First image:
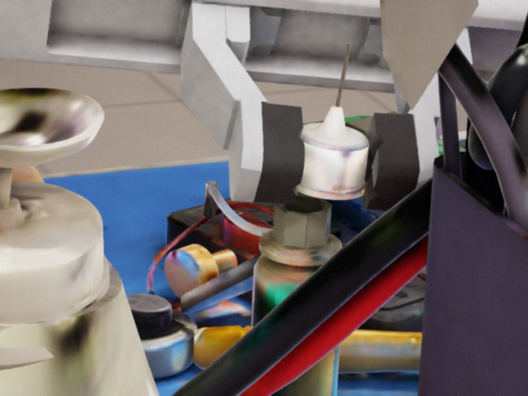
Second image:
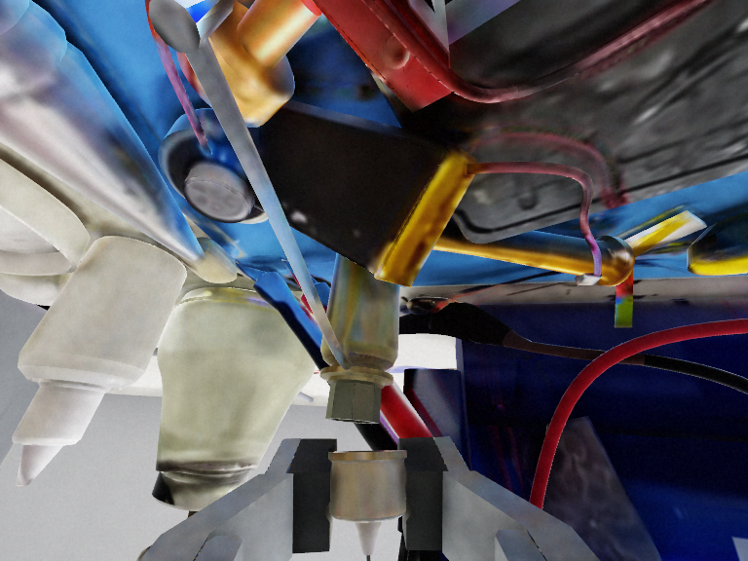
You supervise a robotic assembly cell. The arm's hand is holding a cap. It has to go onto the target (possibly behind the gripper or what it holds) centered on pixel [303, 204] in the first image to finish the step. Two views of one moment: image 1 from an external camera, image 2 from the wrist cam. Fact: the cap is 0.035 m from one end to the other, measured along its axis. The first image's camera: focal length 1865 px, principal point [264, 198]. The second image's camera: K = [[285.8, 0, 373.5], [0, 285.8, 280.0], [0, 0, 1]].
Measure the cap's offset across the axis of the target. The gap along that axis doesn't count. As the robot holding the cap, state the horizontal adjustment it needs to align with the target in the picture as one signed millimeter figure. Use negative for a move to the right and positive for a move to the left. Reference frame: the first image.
+4.9 mm

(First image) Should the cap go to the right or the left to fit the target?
It should go to the left.

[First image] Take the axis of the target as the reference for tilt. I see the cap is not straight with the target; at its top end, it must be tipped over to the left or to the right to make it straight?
It must be tipped to the left.

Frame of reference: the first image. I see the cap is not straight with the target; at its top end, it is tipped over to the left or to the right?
It is tipped to the right.

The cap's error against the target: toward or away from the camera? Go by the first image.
Toward

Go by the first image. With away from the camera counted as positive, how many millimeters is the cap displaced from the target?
-1.9 mm
